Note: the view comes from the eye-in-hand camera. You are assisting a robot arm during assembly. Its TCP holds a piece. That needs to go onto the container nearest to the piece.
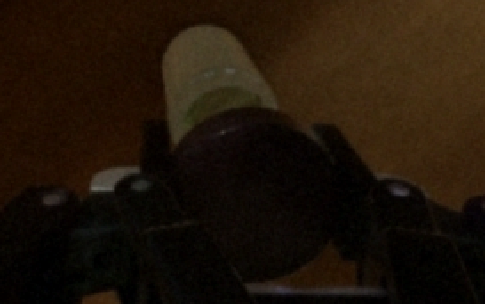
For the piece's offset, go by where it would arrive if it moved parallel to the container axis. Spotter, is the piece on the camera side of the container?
Yes
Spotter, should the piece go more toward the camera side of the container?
No
